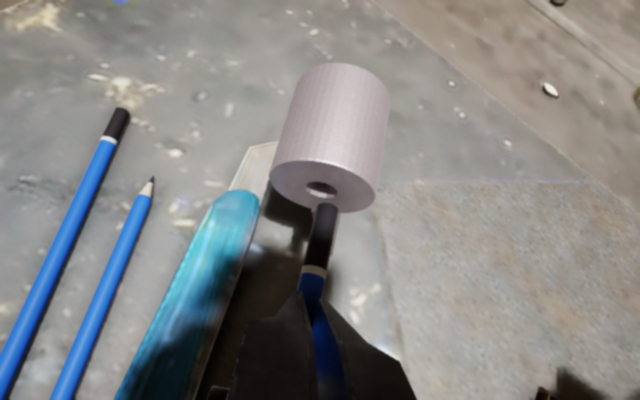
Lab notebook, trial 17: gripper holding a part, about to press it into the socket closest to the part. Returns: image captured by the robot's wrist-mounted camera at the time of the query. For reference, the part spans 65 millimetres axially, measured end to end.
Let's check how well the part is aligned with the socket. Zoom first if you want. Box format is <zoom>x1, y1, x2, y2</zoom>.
<zoom>240, 130, 410, 300</zoom>
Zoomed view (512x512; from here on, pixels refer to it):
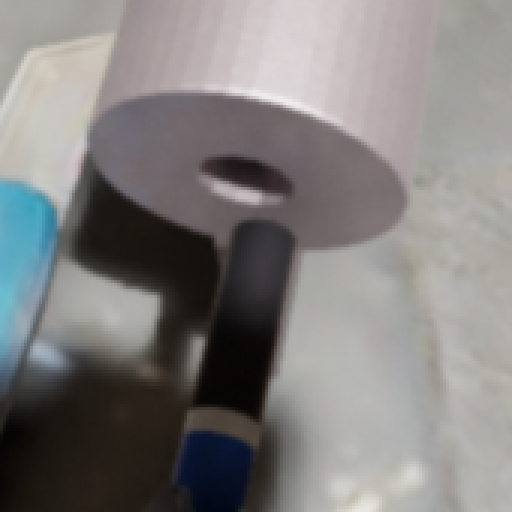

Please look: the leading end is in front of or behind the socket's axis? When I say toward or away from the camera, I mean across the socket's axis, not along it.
Behind

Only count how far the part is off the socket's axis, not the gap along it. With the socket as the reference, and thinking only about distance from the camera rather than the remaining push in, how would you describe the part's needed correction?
Closer to the camera

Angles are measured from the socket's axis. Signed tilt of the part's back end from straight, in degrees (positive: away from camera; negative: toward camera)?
-8°

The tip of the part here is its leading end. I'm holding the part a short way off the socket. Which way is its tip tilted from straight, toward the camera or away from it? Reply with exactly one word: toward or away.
away
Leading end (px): [266, 227]
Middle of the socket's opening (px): [245, 181]
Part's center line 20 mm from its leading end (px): [231, 390]
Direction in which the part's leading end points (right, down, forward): [0.20, -0.82, 0.53]
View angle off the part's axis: 58°
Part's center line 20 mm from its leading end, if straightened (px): [229, 398]
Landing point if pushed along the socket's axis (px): [271, 206]
